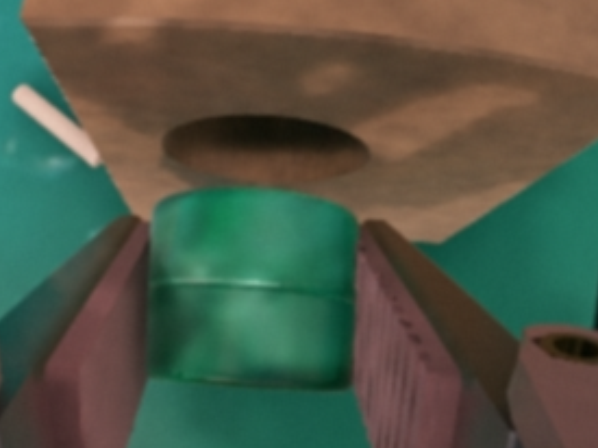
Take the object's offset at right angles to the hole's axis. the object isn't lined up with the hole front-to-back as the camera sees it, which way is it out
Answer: forward, toward the camera
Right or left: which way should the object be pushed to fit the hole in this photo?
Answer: It should be pushed to the right.
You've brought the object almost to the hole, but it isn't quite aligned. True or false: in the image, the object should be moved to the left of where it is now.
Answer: False
